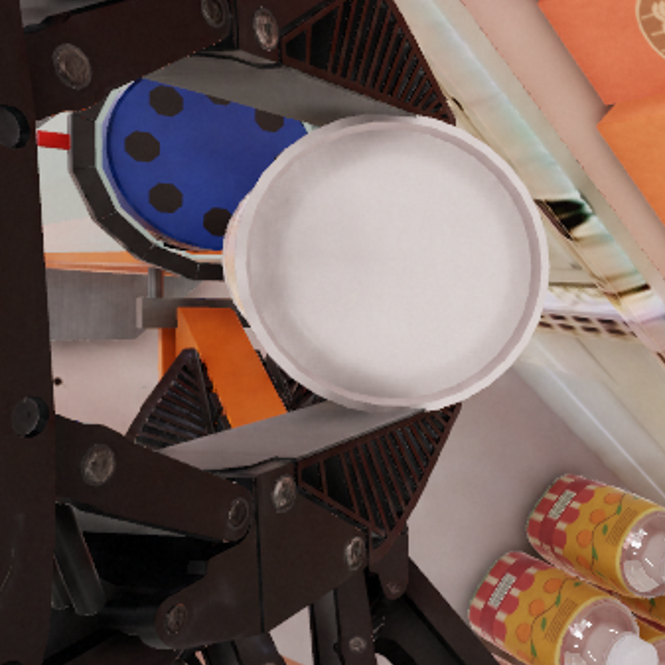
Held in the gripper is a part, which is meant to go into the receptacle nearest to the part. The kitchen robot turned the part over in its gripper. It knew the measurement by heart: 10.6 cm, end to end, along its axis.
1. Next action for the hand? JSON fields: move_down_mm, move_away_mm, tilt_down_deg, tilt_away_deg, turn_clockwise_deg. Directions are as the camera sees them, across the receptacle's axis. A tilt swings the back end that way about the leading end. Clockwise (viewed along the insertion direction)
{"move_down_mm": -35.3, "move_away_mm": -16.4, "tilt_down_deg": 2, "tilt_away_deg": 14, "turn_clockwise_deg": 0}
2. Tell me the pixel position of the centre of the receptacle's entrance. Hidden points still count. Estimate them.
x=222, y=159
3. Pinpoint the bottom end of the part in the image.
x=334, y=261
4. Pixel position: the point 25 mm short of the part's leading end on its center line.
x=346, y=262
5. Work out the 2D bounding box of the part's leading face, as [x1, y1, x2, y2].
[222, 162, 433, 357]
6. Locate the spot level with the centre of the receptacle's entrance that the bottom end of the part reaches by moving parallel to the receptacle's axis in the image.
x=297, y=261
